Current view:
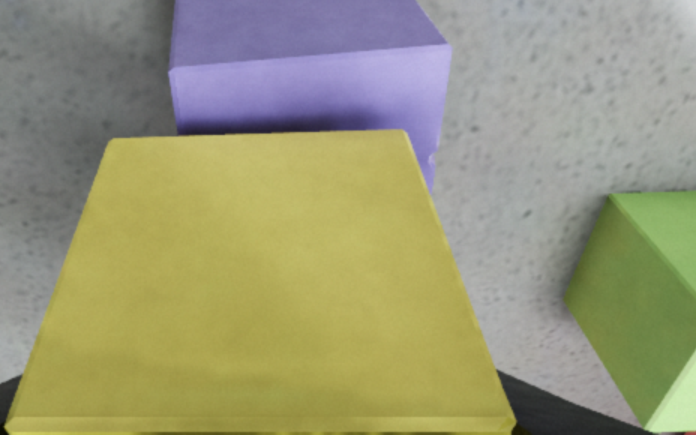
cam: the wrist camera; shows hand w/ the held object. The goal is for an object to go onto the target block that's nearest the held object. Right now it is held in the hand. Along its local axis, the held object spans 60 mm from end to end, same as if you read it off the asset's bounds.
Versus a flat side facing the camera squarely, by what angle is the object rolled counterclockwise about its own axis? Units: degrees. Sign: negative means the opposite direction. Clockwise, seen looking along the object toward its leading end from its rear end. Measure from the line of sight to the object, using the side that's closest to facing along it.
2
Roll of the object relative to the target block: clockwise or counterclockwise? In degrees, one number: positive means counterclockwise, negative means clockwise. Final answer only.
-1
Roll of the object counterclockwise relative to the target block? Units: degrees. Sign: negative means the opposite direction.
-1
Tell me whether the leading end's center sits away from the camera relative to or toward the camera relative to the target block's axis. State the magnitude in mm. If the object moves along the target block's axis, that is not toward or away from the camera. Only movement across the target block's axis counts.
11.6 mm away
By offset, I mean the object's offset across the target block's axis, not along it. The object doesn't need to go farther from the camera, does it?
No, it doesn't.
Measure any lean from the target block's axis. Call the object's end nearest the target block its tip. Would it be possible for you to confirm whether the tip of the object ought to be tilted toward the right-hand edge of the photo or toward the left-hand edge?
It ought to be tilted toward the left-hand edge.
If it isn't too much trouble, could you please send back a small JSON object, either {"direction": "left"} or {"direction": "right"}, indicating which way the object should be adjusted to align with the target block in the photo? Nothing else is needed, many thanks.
{"direction": "right"}
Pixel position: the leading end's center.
(260, 238)
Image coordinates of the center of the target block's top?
(310, 160)
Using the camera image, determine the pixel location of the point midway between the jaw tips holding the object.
(261, 346)
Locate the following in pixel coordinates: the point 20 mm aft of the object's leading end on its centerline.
(260, 312)
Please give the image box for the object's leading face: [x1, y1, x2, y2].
[108, 126, 406, 326]
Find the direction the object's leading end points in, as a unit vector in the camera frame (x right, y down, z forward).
[0.04, -0.54, 0.84]
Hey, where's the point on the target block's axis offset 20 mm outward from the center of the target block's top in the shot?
(326, 224)
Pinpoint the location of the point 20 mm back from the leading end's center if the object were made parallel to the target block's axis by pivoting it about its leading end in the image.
(268, 313)
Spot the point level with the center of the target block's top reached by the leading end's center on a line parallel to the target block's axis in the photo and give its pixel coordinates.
(257, 211)
